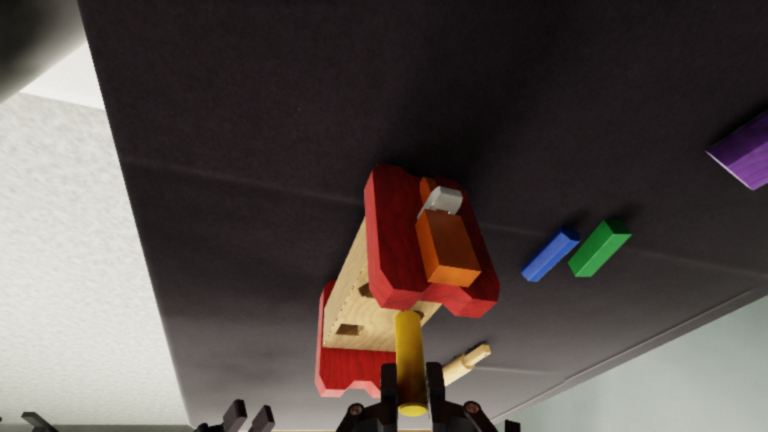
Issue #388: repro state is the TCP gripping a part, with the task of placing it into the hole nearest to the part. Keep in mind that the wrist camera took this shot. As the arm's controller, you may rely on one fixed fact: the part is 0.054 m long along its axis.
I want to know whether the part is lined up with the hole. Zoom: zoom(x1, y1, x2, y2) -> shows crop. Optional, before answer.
zoom(330, 270, 480, 420)
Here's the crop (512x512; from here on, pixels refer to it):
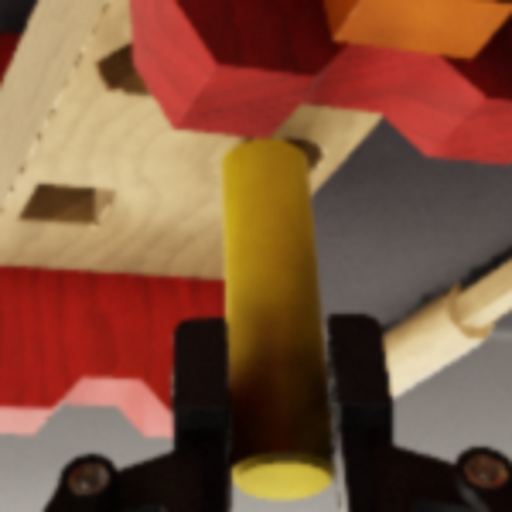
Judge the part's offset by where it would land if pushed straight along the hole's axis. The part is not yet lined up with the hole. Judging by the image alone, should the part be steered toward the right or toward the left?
Toward the right
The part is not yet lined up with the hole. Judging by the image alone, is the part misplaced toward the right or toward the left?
Toward the left
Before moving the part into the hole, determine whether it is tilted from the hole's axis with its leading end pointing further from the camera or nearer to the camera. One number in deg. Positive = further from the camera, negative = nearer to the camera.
7
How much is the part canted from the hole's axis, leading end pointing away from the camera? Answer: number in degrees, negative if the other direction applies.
7
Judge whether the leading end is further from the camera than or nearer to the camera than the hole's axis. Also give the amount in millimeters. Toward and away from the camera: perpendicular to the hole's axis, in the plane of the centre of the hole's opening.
4.2 mm nearer
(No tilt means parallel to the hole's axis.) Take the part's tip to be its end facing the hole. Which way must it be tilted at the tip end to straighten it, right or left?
left
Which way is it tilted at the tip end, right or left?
right
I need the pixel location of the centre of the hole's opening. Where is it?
(280, 160)
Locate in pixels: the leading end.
(264, 159)
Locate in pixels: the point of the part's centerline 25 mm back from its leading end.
(272, 291)
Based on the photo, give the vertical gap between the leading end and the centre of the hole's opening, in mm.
1.5
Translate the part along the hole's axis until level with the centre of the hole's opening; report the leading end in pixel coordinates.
(263, 152)
